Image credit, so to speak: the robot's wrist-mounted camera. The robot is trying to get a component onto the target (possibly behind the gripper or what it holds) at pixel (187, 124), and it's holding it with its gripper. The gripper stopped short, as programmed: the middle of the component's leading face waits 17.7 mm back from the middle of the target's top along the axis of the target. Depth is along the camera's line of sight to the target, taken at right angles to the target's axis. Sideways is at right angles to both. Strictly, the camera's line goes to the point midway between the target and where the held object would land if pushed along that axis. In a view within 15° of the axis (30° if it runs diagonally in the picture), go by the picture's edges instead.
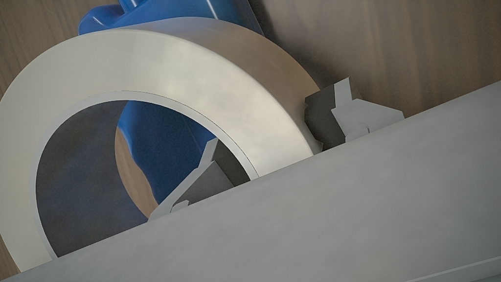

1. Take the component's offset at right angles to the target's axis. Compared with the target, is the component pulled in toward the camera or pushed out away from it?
Pulled in
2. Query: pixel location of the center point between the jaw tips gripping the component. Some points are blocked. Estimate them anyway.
(287, 125)
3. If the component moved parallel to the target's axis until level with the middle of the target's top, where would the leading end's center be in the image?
(219, 147)
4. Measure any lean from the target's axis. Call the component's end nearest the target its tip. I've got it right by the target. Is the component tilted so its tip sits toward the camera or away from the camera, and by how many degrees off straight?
Tip away from the camera, 9°
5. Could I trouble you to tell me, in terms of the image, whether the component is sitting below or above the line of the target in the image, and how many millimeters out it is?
Below, 16.7 mm
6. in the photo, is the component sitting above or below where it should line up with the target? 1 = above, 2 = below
2
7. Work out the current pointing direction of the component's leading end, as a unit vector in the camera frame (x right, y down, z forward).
[0.25, -0.32, 0.91]
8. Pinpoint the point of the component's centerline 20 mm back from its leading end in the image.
(180, 183)
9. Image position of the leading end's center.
(199, 163)
